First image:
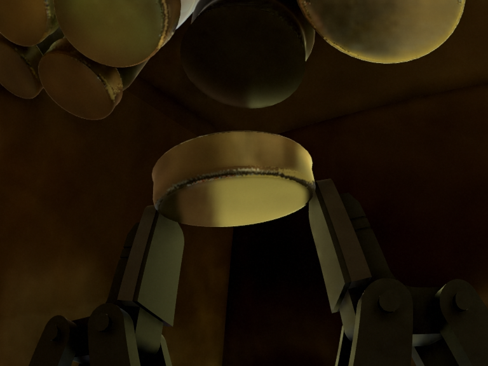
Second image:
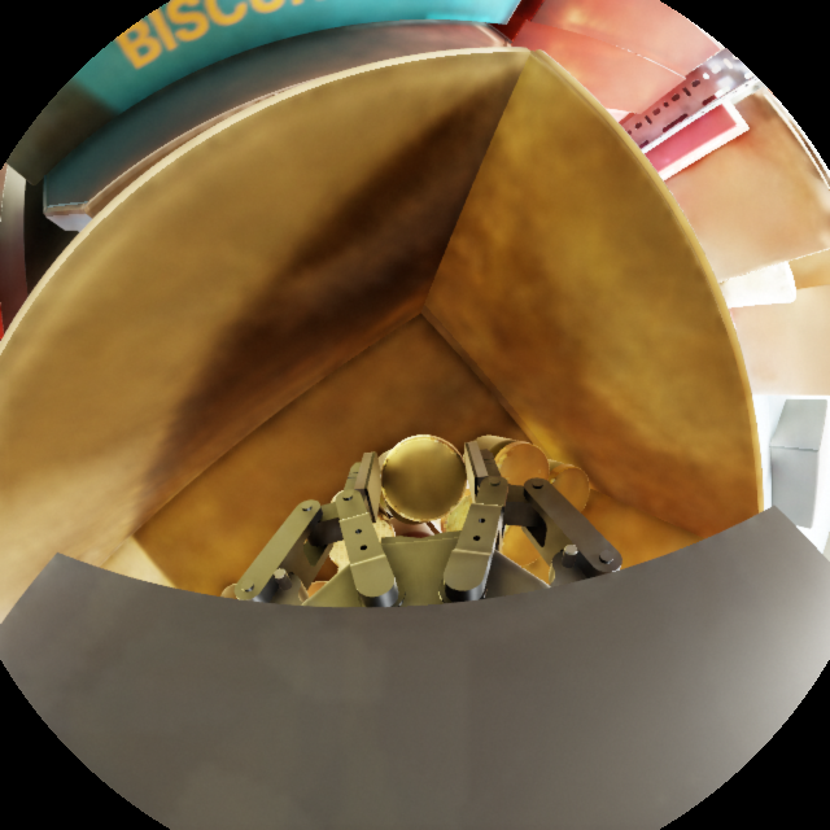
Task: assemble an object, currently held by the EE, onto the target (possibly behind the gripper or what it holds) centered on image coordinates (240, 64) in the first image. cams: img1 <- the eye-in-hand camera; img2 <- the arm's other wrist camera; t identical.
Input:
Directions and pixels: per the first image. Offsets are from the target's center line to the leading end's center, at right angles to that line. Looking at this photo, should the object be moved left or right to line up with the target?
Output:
It should be moved left.
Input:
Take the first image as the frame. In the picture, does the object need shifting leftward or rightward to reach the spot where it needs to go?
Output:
It needs shifting leftward.
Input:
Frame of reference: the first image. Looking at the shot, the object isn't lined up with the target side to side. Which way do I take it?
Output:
Left
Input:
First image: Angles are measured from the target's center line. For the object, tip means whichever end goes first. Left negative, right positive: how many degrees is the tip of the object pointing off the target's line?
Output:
-16°
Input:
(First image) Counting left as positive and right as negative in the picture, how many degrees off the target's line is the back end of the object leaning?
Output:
-16°
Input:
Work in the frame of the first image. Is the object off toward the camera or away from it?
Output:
away
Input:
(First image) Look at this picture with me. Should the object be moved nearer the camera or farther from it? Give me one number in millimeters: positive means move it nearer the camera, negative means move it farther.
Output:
+19.1 mm
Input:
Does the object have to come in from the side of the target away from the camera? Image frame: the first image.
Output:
Yes
